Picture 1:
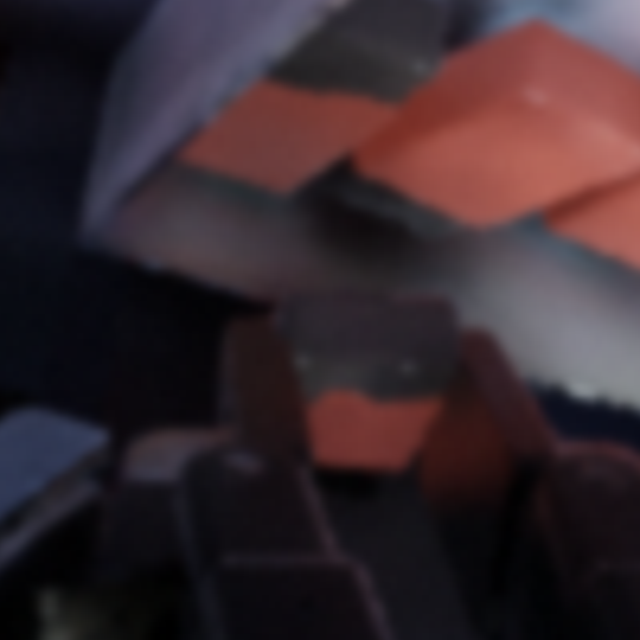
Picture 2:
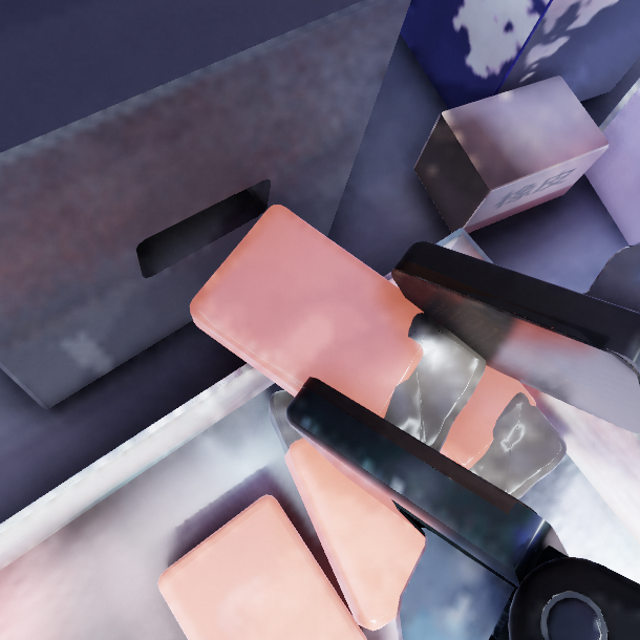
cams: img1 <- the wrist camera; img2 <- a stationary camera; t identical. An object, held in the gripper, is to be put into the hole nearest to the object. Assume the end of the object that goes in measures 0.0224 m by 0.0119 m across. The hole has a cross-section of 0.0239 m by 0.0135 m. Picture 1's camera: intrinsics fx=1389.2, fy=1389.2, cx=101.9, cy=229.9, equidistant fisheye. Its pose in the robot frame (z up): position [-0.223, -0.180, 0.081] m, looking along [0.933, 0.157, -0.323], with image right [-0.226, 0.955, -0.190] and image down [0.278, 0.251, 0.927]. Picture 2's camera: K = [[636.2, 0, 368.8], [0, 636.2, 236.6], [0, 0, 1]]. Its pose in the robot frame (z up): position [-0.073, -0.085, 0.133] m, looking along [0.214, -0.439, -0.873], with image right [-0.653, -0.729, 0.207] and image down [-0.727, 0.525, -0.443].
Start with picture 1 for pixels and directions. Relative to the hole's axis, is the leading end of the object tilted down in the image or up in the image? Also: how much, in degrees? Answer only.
down, 12.7 deg
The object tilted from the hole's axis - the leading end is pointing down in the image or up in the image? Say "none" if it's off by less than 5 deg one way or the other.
down
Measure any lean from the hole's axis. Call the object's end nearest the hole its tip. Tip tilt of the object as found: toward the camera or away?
As found, the tip is tilted 15.1° away from the camera.
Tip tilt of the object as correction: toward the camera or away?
As correction, the tip should be tilted 15.1° toward the camera.
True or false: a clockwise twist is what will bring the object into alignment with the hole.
True
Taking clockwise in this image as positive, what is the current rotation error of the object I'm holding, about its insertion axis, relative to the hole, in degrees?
-7.9°
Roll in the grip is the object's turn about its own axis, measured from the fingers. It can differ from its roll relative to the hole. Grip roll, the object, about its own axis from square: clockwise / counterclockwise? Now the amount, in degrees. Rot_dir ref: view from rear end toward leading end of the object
clockwise, 0.4 deg
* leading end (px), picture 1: (329, 431)
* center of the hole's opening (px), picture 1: (311, 442)
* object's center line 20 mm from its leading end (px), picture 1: (347, 389)
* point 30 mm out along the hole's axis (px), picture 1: (407, 412)
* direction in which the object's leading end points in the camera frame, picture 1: [0.04, 0.40, 0.91]
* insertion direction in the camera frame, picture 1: [-0.27, 0.27, 0.92]
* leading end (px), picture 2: (232, 258)
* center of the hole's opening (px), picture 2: (207, 226)
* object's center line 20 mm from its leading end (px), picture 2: (334, 332)
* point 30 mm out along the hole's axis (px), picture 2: (319, 377)
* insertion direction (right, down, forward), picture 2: [-0.62, -0.75, 0.24]
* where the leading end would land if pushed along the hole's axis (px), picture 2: (209, 228)
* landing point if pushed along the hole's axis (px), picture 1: (310, 437)
